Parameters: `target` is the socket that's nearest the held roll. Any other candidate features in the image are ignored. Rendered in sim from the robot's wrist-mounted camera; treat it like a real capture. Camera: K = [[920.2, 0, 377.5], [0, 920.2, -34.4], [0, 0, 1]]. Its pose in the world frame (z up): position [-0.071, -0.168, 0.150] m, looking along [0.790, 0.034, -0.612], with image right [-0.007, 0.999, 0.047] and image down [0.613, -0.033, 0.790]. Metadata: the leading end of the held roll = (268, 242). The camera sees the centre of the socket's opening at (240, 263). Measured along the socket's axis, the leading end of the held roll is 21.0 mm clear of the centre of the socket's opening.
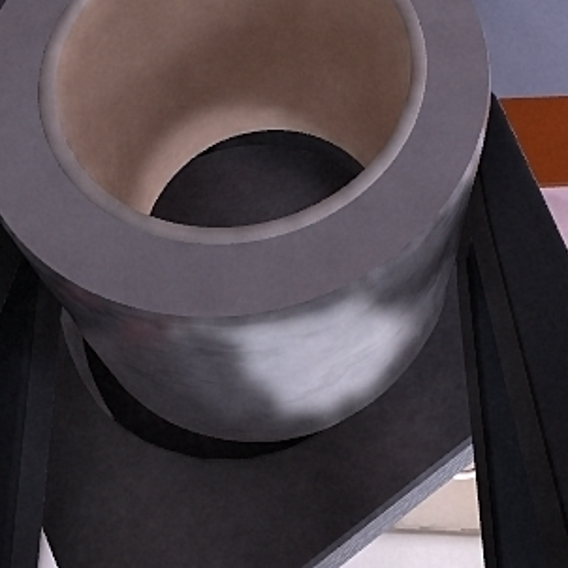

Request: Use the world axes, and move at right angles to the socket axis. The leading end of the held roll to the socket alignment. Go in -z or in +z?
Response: -z
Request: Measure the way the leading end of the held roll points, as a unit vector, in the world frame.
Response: [1.00, -0.02, 0.01]
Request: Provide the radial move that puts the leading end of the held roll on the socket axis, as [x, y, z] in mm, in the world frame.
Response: [0.0, -6.1, -5.3]
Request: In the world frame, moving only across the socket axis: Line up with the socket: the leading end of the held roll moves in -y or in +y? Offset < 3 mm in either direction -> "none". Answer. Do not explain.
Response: -y
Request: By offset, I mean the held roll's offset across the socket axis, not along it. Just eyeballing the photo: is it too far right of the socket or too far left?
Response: It's too far right.
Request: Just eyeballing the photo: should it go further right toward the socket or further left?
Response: It should go further left.
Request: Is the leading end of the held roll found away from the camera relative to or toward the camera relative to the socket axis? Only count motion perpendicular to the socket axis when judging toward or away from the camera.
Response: Toward
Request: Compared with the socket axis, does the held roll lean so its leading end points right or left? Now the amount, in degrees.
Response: Left, 1°
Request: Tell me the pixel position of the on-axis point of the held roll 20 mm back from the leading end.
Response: (255, 172)
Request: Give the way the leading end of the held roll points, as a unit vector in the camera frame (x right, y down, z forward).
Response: [-0.02, 0.62, 0.78]
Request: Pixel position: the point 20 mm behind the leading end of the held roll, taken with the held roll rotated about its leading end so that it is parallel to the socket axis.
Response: (252, 173)
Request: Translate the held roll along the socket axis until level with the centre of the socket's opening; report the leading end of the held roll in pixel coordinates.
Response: (281, 297)
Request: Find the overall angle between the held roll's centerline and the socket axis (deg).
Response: 1°
